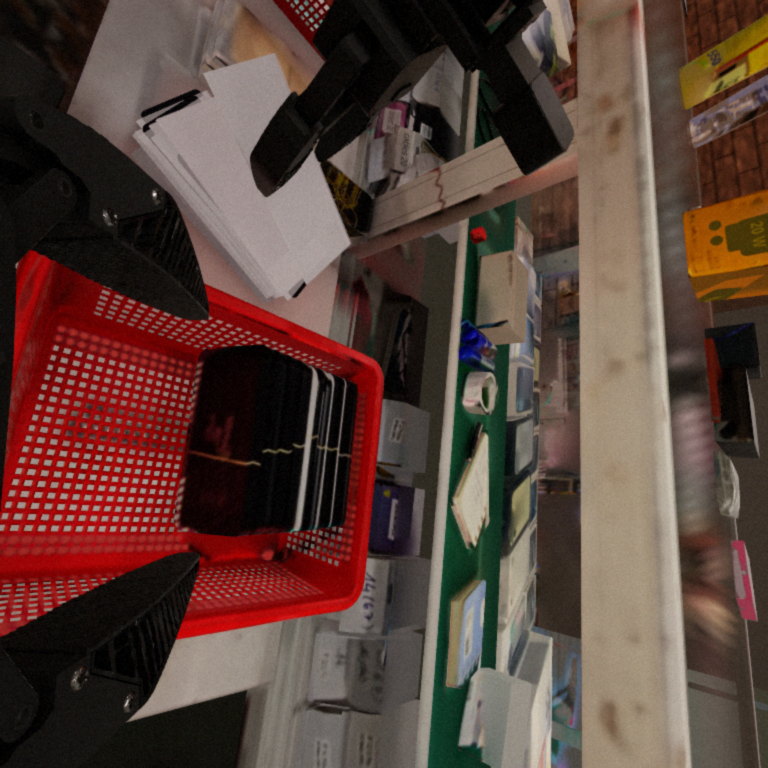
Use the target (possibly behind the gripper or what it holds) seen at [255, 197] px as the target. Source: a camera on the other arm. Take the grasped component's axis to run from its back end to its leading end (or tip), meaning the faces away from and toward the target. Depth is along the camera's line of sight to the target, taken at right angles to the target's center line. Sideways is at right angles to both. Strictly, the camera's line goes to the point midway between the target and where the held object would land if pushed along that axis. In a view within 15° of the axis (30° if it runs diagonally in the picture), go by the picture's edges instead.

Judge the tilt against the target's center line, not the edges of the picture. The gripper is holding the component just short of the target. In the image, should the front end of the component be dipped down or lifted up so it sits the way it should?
down

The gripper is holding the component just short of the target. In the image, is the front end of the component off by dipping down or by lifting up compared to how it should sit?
up

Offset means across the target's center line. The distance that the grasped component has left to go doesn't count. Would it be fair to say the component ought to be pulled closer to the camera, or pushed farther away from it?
pulled

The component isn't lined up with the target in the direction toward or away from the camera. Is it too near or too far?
Too far
